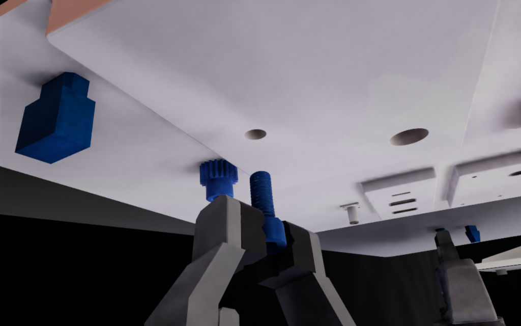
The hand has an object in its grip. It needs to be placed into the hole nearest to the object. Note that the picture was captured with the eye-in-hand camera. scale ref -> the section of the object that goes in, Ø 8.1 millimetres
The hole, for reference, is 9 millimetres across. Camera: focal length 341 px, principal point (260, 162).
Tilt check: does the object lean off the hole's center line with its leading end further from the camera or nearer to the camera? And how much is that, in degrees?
Further, 16°

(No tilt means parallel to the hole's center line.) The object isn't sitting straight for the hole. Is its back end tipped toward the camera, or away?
Toward

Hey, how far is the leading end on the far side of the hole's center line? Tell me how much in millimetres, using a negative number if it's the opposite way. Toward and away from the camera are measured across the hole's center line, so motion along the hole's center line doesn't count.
-6.7

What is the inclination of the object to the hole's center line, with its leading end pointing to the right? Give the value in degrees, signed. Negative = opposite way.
0
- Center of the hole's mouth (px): (255, 134)
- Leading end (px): (260, 177)
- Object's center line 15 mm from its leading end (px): (263, 212)
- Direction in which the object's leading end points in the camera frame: [-0.08, -0.77, 0.63]
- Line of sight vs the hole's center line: 62°
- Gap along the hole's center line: 21.2 mm
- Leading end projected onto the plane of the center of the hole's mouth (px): (254, 127)
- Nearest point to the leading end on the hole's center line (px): (260, 183)
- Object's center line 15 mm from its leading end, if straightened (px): (264, 216)
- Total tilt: 16°
